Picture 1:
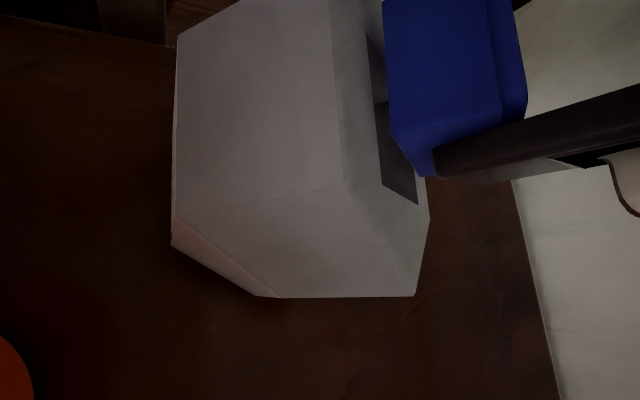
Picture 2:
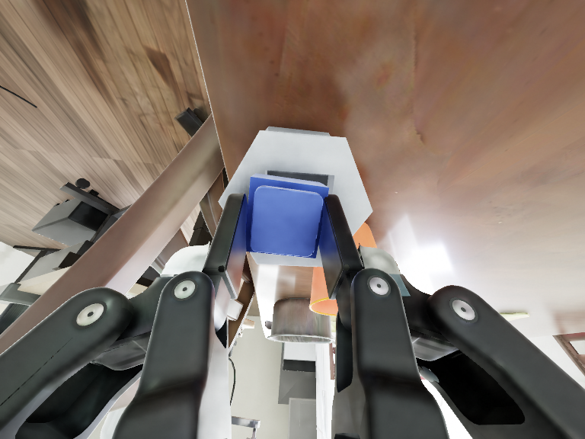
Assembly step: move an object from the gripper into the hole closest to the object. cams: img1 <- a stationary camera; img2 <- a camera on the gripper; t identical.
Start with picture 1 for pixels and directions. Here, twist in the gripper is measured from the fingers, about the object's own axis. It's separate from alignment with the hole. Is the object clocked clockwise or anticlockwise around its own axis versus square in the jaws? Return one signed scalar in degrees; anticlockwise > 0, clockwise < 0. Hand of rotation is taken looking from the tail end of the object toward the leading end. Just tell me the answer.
-6

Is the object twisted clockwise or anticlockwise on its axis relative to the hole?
Clockwise

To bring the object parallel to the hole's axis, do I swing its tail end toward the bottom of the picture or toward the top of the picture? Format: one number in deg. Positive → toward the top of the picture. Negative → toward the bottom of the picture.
2

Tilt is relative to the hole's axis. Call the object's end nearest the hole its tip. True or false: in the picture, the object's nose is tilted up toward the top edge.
True

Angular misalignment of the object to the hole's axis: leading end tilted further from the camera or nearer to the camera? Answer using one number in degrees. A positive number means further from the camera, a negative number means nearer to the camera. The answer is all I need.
-1

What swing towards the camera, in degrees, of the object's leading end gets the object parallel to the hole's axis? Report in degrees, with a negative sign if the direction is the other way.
-1
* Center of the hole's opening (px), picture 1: (395,130)
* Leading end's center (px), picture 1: (402,100)
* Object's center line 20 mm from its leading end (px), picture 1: (493,77)
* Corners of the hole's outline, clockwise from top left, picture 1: (365,29), (404,95), (418,205), (382,184)
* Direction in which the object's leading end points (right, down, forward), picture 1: [-0.90, 0.12, 0.43]
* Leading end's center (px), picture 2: (284,209)
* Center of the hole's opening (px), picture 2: (297,206)
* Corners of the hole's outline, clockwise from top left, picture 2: (265,170), (334,175), (326,239), (262,236)
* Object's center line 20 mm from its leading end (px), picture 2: (285,221)
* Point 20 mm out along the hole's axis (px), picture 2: (300,218)
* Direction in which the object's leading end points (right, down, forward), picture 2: [-0.07, -0.28, 0.96]
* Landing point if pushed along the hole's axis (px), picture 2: (284,208)
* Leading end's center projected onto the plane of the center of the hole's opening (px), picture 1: (391,103)
